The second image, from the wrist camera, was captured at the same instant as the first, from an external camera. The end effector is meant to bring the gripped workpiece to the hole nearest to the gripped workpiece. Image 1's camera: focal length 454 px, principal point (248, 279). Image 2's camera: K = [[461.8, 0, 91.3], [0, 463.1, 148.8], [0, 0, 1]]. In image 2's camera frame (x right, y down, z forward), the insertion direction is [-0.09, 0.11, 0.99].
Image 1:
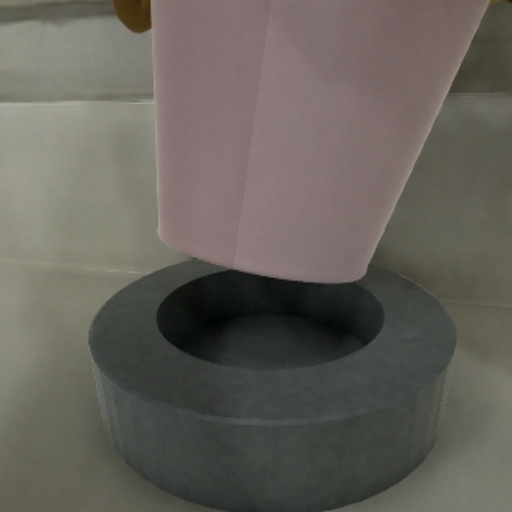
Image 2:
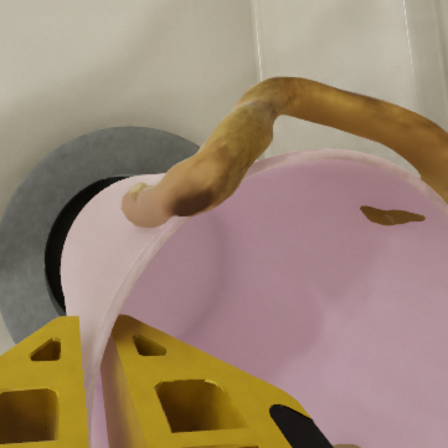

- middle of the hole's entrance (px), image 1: (268, 306)
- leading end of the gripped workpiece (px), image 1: (261, 250)
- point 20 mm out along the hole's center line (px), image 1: (268, 252)
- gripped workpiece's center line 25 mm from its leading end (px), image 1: (276, 175)
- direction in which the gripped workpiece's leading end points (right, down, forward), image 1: [-0.19, 0.95, 0.26]
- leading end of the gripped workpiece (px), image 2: (146, 262)
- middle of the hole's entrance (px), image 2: (133, 262)
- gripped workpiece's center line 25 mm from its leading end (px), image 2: (174, 283)
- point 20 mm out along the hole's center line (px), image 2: (142, 269)
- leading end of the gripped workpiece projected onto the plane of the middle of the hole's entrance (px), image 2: (136, 256)
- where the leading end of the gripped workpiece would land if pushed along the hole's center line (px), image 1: (262, 303)
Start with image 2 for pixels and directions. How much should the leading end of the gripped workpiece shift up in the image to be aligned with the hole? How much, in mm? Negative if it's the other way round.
-3
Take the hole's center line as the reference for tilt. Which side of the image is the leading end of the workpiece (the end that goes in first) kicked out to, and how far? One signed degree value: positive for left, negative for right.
11°
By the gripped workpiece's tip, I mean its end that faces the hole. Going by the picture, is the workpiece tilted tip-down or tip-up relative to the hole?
tip-up
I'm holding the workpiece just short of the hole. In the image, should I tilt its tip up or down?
Down
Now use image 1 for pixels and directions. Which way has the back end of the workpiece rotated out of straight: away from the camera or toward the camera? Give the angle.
Away from the camera, 8°
